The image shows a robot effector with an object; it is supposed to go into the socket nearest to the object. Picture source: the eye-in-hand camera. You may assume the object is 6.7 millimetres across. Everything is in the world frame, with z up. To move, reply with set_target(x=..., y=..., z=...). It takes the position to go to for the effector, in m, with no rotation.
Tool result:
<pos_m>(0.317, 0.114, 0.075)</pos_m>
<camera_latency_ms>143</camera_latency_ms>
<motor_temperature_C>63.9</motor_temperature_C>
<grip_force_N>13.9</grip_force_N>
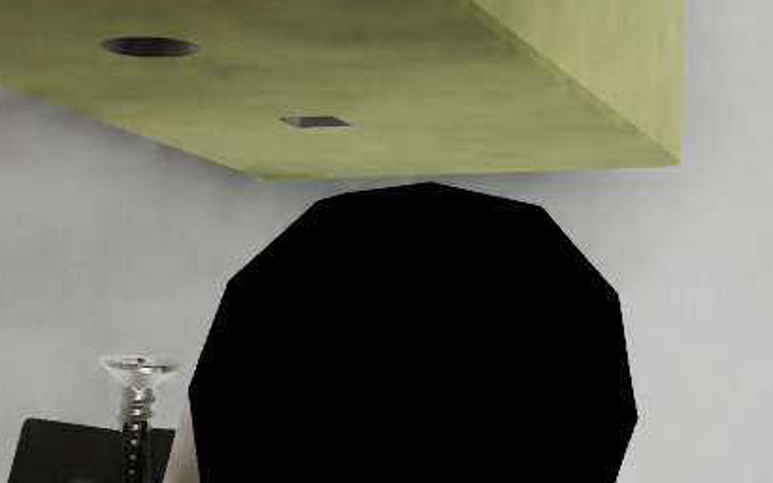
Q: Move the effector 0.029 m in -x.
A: set_target(x=0.288, y=0.114, z=0.075)
